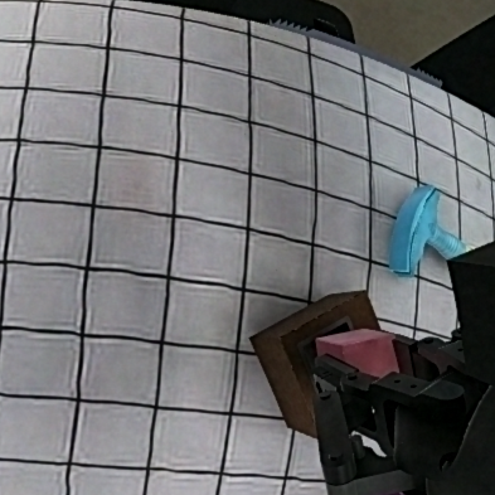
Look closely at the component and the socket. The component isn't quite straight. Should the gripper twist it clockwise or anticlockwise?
anticlockwise
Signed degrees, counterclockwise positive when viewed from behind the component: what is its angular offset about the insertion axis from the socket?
-14.0
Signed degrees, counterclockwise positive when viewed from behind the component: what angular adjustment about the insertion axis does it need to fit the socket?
+14.0
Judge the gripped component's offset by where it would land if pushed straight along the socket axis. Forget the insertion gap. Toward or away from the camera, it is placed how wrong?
Too far away from the camera
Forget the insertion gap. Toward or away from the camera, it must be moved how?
Toward the camera
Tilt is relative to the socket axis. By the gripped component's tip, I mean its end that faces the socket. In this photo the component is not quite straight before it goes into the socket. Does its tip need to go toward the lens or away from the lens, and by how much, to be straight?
Toward the lens, 5.6°
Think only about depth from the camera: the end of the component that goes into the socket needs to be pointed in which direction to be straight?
Toward the camera
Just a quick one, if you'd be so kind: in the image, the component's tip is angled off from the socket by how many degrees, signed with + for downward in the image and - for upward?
-5.4°
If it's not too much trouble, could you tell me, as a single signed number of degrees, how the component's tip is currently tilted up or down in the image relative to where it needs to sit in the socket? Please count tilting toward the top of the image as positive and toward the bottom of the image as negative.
+5.4°
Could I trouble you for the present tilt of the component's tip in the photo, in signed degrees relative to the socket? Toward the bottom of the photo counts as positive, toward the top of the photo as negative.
-5.4°
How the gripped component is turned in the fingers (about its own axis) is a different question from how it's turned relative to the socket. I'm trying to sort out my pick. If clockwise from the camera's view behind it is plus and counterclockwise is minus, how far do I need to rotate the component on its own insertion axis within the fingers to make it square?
-10.4°
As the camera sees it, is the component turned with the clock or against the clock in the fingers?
with
